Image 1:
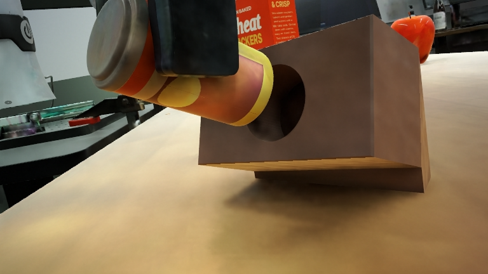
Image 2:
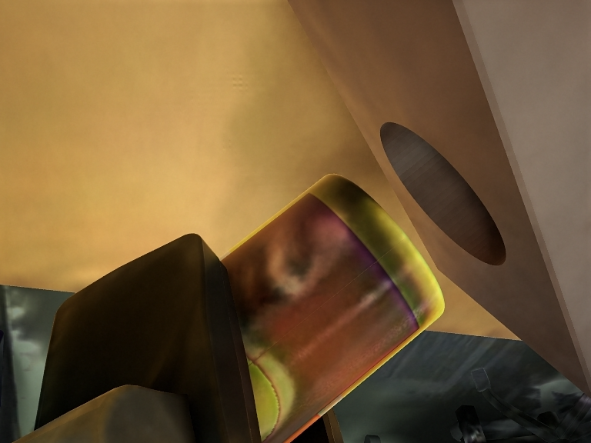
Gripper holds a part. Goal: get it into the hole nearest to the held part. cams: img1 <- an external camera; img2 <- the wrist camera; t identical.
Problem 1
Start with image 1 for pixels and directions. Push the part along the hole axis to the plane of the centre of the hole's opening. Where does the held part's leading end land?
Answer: (268, 96)
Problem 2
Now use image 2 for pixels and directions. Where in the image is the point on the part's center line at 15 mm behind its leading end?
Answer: (306, 304)
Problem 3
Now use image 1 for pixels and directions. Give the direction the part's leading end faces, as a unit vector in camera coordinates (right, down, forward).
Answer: [0.73, 0.19, 0.65]
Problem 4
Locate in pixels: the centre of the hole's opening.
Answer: (272, 102)
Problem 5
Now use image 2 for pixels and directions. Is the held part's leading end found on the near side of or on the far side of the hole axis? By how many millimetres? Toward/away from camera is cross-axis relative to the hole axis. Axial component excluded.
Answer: Near side, 3 mm
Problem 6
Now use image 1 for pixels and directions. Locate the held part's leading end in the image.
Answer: (246, 88)
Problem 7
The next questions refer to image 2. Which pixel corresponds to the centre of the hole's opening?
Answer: (438, 195)
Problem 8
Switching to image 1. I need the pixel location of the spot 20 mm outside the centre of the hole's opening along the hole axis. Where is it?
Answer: (232, 90)
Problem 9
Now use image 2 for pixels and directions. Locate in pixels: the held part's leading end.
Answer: (384, 241)
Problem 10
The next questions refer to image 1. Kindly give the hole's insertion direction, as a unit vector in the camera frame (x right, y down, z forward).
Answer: [0.70, 0.14, 0.70]
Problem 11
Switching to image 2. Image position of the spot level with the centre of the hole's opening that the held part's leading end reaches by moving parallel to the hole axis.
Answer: (445, 193)
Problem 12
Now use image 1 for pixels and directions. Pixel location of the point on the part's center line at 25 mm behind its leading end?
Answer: (185, 66)
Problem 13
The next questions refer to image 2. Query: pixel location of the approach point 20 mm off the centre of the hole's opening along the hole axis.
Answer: (339, 274)
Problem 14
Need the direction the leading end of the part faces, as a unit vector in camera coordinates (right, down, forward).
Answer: [0.78, -0.61, 0.11]
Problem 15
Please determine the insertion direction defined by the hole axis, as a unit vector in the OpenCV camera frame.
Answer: [0.78, -0.62, 0.03]
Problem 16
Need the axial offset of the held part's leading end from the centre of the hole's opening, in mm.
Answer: 12 mm
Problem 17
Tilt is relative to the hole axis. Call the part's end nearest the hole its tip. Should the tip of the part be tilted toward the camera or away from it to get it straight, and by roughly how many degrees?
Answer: Toward the camera, 5°
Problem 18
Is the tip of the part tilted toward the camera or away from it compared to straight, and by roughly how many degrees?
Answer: Away from the camera, 5°
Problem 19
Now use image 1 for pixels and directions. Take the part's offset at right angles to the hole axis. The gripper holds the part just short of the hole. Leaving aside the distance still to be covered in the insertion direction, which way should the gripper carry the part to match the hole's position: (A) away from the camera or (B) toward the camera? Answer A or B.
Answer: B
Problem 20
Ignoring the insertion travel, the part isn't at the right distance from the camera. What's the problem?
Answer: It's too far from the camera.
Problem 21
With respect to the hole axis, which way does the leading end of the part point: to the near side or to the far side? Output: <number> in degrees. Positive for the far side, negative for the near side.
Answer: -4
